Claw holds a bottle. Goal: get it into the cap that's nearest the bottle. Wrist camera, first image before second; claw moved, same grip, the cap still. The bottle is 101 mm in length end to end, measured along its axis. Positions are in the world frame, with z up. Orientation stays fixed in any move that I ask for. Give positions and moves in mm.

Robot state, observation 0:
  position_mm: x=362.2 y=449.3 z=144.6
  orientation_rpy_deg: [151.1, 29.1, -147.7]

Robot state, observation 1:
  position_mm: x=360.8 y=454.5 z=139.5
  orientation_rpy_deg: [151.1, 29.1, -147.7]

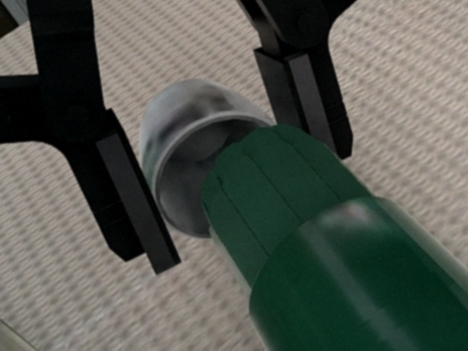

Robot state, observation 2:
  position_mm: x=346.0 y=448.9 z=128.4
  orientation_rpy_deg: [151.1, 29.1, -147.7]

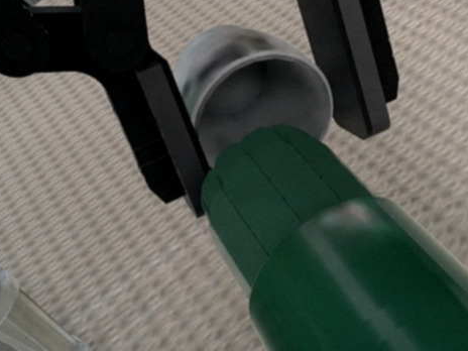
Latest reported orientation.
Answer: [151.1, 29.1, -147.7]
